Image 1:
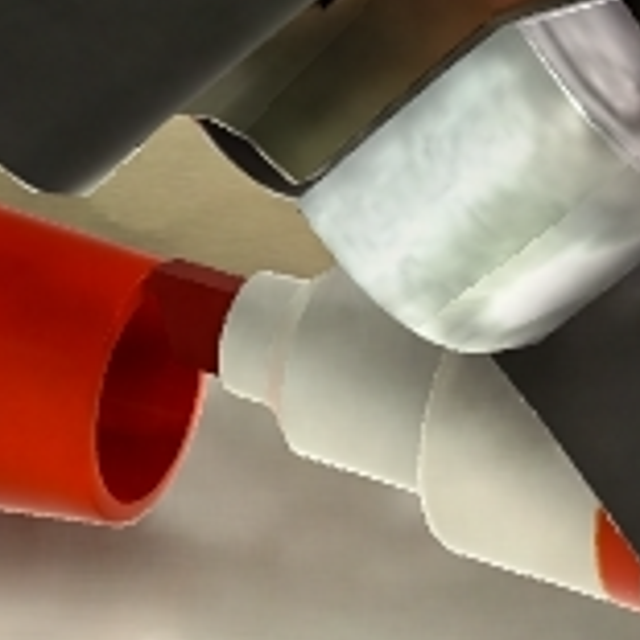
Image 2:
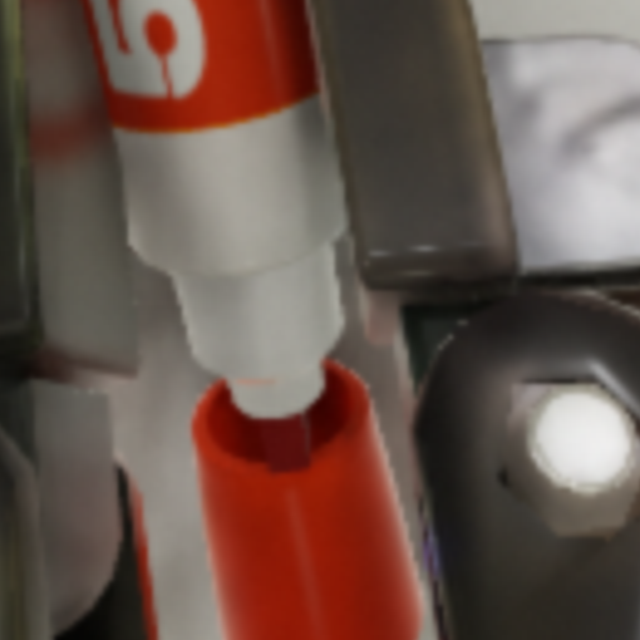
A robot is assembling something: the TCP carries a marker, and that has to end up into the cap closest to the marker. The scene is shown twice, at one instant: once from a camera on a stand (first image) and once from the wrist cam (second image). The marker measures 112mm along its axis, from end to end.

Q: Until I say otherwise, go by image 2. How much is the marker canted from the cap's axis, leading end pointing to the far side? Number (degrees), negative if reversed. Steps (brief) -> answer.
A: Leading end at [290, 458]
30 mm back along its center line: [217, 96]
If it were straight, that would be at [216, 106]
The difference has a component of 10.0 px to the far side
At about 6.15 px/mm, that's 10.0 / 6.15 = 1.6 mm
Its back end leans asin(1.6 / 30) = 3° that way, so its leading end points to the near side
Answer: -3

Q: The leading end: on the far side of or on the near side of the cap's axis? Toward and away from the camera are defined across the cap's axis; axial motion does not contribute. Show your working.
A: Image 2: leading end at [290, 458], cap at [279, 409]
Image 1: leading end at [158, 289], cap at [148, 395]
Let g be the gap along the axis, d the offset away from image 2's camera, and s the offset to the right in image 2
s ≈ 0.1 mm
In image 2 it looks -3.7 mm out along the axis: 0.77 g + 0.63 d = -3.7
In image 1 it looks -5.8 mm across the axis (down is positive): 0.91 d + 0.42 s = -5.8
Solving: g = 0.4 mm, d = -6.4 mm
Answer: Near side
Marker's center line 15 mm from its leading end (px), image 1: [404, 360]
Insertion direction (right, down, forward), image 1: [-0.88, -0.23, 0.41]
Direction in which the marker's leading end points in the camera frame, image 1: [-0.88, -0.28, 0.40]
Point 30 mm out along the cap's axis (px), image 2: [209, 75]
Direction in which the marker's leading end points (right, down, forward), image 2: [0.18, 0.92, 0.36]
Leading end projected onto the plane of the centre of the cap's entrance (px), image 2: [291, 462]
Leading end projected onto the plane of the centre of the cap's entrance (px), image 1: [152, 287]

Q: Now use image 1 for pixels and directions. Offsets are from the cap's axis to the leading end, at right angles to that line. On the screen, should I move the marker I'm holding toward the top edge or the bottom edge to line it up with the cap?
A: bottom
